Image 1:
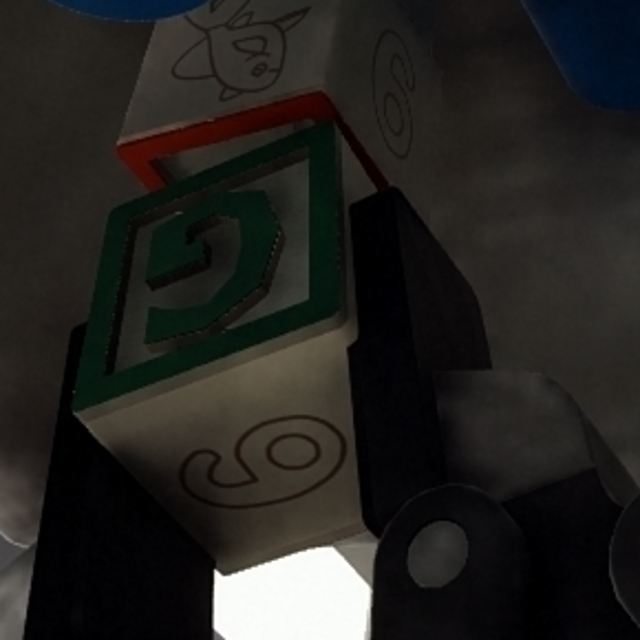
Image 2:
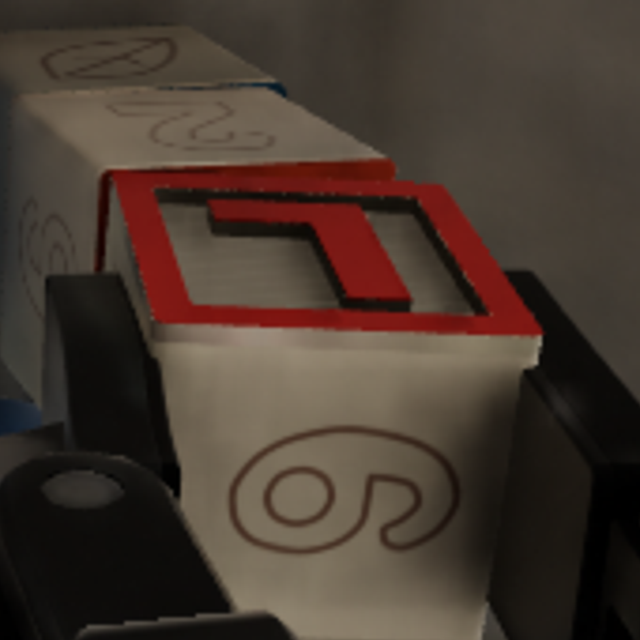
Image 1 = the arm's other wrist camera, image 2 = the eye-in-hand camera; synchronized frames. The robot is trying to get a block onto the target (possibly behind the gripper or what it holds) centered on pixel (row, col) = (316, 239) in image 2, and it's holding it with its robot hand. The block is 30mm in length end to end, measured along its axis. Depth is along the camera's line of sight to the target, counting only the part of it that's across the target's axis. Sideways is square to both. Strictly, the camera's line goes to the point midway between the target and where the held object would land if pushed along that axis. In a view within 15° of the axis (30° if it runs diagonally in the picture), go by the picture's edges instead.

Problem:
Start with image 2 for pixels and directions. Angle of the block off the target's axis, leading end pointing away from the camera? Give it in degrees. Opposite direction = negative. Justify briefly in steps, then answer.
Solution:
Leading end at [257, 326]
20 mm back along its center line: [298, 437]
If it were straight, that would be at [352, 412]
The difference has a component of 18.3 px towards the camera
At about 10.35 px/mm, that's 18.3 / 10.35 = 1.8 mm
Its back end leans asin(1.8 / 20) = 5° that way, so its leading end points away from the camera
So: 5
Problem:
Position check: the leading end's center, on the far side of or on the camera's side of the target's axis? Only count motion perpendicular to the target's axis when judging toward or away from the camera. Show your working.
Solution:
Image 2: leading end at [257, 326], target at [239, 316]
Image 1: leading end at [279, 249], target at [274, 199]
Let g be the gap along the axis, d the offset away from image 2's camera, and s the offset downward in image 2
s ≈ -0.5 mm
In image 2 it looks 1.7 mm out along the axis: 0.51 g + 0.86 d = 1.7
In image 1 it looks 5.6 mm out along the axis: 0.79 g - 0.06 d - 0.6 s = 5.6
Solving: g = 6.6 mm, d = -1.9 mm
So: camera's side
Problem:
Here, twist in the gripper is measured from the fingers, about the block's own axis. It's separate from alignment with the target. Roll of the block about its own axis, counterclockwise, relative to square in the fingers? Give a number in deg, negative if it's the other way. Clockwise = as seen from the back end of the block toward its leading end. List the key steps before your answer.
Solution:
Across its leading end, its midline runs from [96, 320] to [417, 331]
Square in the fingers, that would run from [96, 327] to [418, 324]
So it's rolled about 3° clockwise
So: -3
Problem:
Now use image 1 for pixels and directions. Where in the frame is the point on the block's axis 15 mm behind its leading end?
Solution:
[278, 344]
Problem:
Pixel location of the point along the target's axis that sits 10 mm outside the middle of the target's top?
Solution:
[260, 267]
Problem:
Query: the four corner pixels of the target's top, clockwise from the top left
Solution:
[109, 149], [322, 92], [432, 247], [233, 288]
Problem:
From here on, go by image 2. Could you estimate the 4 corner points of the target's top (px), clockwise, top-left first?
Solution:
[100, 169], [399, 158], [367, 451], [82, 473]
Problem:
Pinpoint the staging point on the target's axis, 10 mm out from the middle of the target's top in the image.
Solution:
[282, 355]
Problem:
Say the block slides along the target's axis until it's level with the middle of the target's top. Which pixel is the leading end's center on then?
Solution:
[230, 301]
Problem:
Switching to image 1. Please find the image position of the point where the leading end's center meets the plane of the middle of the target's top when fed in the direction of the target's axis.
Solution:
[287, 205]
